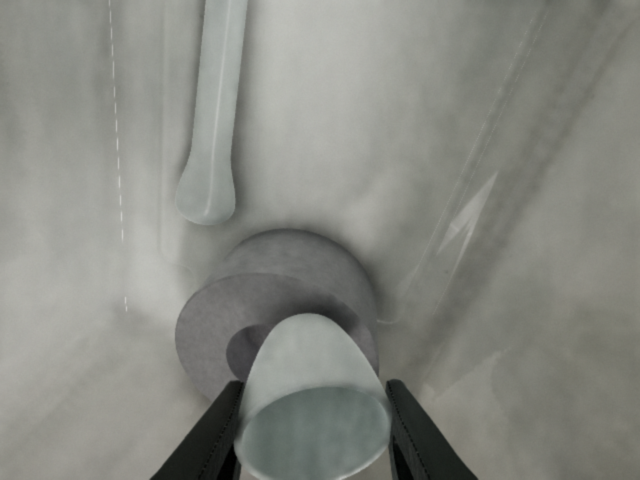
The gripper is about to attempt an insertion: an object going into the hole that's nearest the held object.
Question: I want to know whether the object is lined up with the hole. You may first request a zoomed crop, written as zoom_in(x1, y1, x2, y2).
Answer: zoom_in(140, 100, 500, 460)
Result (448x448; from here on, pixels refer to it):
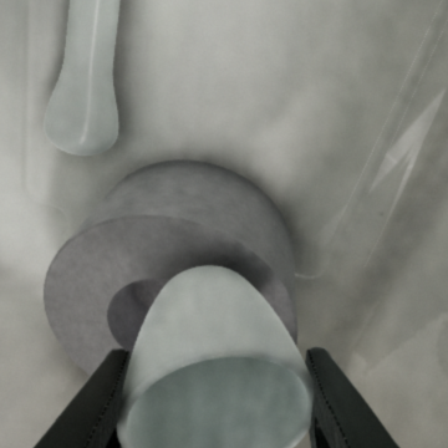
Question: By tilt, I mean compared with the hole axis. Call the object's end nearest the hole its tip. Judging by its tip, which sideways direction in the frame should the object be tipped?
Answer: Right
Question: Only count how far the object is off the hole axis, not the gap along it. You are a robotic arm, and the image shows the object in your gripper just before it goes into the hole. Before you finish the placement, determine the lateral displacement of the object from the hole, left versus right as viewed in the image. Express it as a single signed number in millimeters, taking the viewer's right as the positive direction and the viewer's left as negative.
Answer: +9 mm
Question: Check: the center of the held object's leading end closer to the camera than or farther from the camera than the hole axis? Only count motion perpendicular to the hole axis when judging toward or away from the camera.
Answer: closer
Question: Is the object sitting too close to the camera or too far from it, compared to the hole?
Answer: Too close
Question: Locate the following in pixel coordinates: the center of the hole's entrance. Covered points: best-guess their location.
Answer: [166, 327]
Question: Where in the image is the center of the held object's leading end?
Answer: [204, 300]
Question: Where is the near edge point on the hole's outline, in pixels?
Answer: [178, 282]
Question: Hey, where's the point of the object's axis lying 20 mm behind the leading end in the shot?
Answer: [212, 355]
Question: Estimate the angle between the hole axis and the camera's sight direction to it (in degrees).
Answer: 49
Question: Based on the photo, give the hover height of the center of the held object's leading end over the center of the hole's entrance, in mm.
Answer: 5
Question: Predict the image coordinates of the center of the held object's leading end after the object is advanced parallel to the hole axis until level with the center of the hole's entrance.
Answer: [207, 289]
